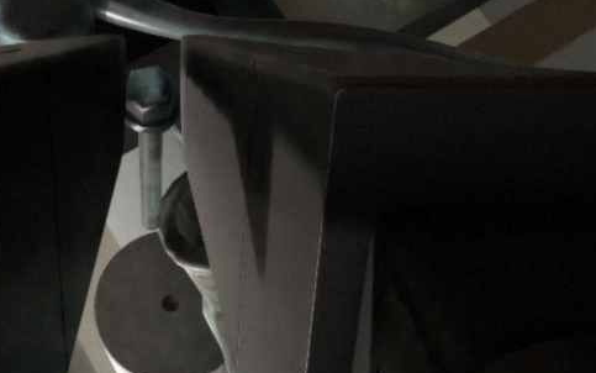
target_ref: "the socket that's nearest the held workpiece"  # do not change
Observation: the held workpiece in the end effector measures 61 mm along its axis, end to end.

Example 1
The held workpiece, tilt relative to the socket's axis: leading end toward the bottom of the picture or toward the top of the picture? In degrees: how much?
0 degrees
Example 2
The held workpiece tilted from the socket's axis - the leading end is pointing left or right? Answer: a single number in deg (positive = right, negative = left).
-3
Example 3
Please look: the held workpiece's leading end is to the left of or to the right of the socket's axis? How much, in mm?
Left, 1.7 mm
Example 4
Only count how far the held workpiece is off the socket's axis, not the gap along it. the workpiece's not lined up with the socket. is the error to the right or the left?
to the left
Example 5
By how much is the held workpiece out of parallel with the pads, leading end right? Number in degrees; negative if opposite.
0
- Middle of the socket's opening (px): [170, 303]
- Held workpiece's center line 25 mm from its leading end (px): [150, 176]
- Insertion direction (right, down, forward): [0.02, 0.51, 0.86]
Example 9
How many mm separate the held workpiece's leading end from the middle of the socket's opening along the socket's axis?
Unclear from nearly end-on: about 67 to 93 mm. A side view would settle it.
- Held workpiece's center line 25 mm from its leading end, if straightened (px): [144, 177]
